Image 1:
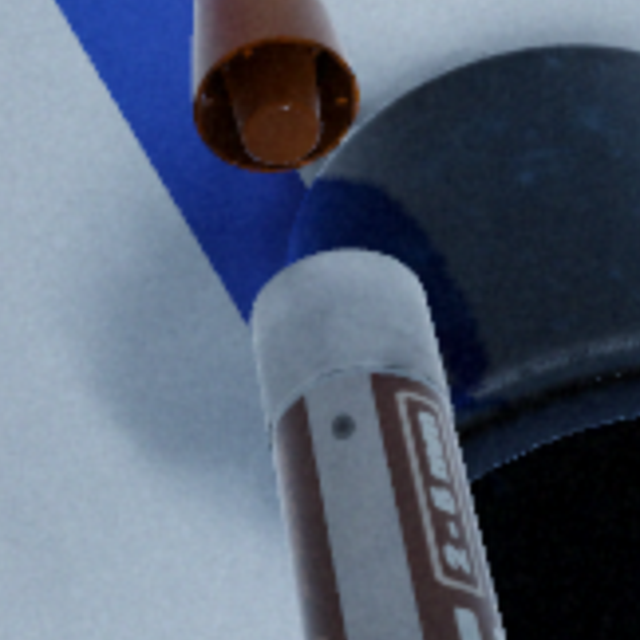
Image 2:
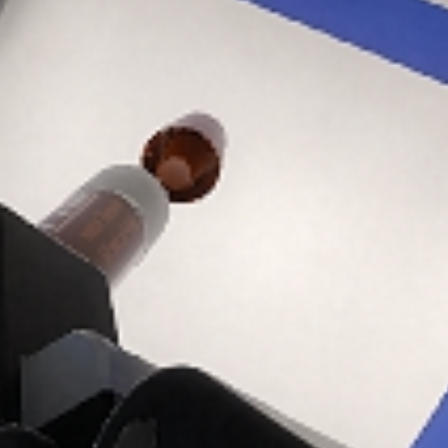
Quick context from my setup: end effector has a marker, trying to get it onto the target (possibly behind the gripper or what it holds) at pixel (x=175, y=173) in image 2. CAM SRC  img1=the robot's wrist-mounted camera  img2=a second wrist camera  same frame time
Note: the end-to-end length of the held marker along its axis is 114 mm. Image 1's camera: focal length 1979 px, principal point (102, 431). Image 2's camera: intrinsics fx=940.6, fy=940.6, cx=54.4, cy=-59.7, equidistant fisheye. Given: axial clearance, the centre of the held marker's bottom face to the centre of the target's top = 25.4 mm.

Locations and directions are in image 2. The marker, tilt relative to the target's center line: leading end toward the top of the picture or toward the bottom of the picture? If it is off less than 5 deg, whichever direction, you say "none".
none
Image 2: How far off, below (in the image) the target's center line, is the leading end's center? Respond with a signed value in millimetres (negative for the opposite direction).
0
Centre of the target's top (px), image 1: (282, 137)
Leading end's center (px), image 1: (337, 312)
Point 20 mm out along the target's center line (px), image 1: (304, 254)
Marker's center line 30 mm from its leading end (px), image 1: (382, 538)
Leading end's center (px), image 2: (126, 206)
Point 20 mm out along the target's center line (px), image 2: (154, 201)
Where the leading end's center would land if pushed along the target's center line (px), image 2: (155, 170)
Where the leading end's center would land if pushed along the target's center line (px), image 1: (307, 160)
